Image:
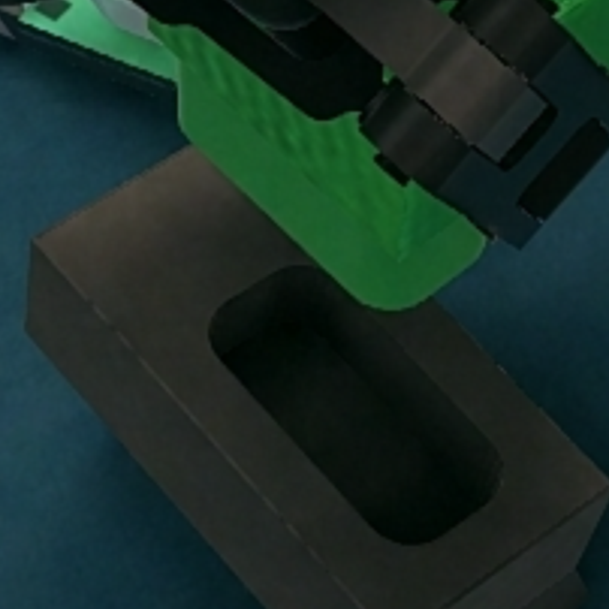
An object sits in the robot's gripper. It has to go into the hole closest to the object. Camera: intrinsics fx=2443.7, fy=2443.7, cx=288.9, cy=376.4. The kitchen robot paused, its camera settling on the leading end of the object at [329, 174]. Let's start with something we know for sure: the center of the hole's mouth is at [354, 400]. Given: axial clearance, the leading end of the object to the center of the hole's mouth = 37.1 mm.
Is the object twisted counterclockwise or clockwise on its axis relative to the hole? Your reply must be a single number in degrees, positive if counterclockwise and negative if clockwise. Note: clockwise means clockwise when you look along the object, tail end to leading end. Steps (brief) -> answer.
Across its leading end, its midline runs from [218, 70] to [447, 283]
Matched to the hole, that would run from [222, 68] to [443, 286]
So it's rolled about 2° counterclockwise
Answer: +2

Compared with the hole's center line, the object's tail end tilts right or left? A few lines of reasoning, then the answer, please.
Leading end at [329, 174]
10 mm back along its center line: [332, 139]
If it were straight, that would be at [338, 139]
The difference has a component of 5.3 px left
At about 5.92 px/mm, that's 5.3 / 5.92 = 0.9 mm
Its tail end leans asin(0.9 / 10) = 5° that way, so its leading end points right
Answer: Left

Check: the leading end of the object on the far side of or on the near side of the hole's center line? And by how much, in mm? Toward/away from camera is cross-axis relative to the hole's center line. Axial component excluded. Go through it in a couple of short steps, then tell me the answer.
Leading end at [329, 174], hole at [354, 400]
Gap along the axis ≈ 37.1 mm
Pushed straight in, it lands at [302, 292]
Its miss has a component of 91.8 px to the far side
Scale that way ≈ 4.58 px/mm
Offset = 91.8 / 4.58 = 20.0 mm
Answer: 20.0 mm to the far side
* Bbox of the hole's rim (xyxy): [208, 267, 504, 542]
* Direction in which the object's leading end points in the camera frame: [-0.03, 0.51, 0.86]
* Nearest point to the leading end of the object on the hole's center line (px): [387, 287]
